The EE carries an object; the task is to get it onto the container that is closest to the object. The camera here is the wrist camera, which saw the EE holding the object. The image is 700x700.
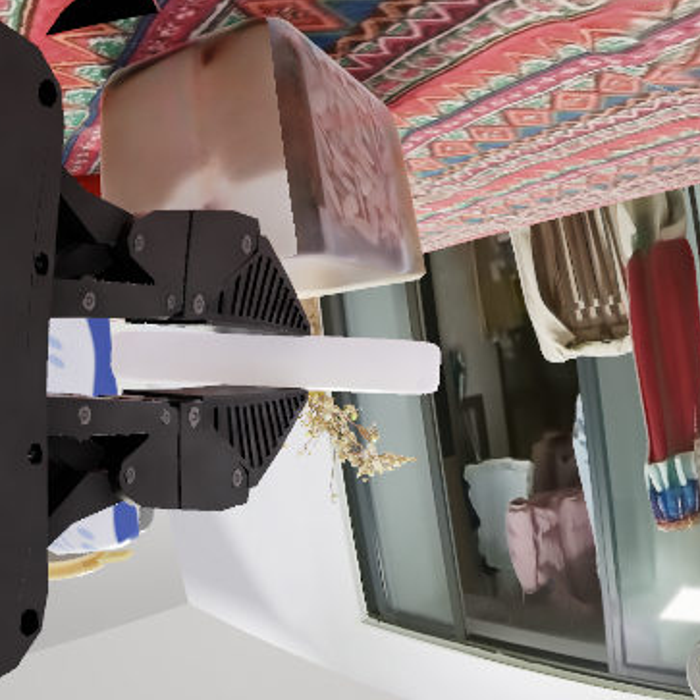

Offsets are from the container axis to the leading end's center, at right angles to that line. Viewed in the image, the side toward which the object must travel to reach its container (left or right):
Right
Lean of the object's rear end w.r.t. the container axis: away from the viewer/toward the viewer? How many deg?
0°
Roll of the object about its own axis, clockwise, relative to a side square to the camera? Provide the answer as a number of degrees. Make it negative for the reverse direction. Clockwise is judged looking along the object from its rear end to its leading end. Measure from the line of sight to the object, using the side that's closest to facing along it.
-12
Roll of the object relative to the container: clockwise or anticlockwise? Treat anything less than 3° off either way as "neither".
clockwise
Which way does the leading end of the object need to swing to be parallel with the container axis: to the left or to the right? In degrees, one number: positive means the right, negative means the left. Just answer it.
-10
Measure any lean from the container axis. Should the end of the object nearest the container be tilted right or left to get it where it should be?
left
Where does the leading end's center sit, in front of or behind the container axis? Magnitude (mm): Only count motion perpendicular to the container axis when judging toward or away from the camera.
Can't tell exactly from this view: somewhere between 46.0 mm in front and 16.0 mm in front. I'd look again from closer, or from another side.
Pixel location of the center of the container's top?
(286, 284)
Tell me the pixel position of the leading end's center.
(287, 343)
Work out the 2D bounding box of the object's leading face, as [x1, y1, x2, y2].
[122, 327, 396, 353]
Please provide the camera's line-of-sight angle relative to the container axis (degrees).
83°
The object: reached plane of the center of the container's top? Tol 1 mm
no
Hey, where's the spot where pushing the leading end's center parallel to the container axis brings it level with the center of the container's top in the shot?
(279, 278)
